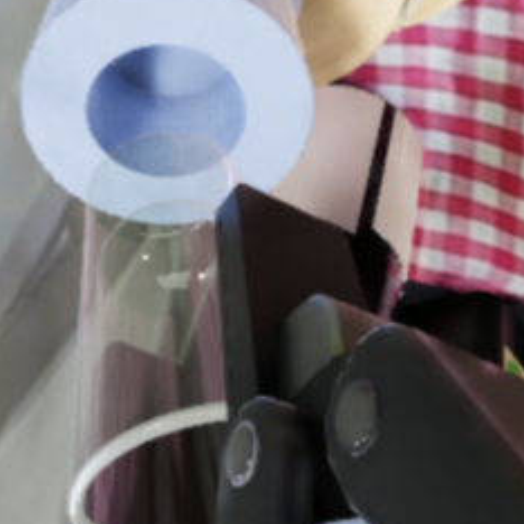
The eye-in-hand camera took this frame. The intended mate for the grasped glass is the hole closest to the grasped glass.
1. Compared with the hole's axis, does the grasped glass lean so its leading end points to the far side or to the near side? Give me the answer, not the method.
near side

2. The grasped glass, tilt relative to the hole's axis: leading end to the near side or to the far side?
near side

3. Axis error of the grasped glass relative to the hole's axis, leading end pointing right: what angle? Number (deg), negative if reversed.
-9.9

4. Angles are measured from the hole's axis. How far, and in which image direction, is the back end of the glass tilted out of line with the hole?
9.9° to the right

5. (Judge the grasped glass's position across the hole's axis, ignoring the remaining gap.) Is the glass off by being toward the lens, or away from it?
Away from the lens, 2.6 mm.

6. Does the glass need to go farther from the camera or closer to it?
Closer to the camera, by 2.6 mm.
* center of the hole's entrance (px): (165, 114)
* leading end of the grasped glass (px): (162, 184)
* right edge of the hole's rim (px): (246, 119)
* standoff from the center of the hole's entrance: 20.2 mm
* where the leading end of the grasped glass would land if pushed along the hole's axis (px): (166, 123)
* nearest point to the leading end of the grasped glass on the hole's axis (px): (162, 174)
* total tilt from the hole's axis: 11.0°
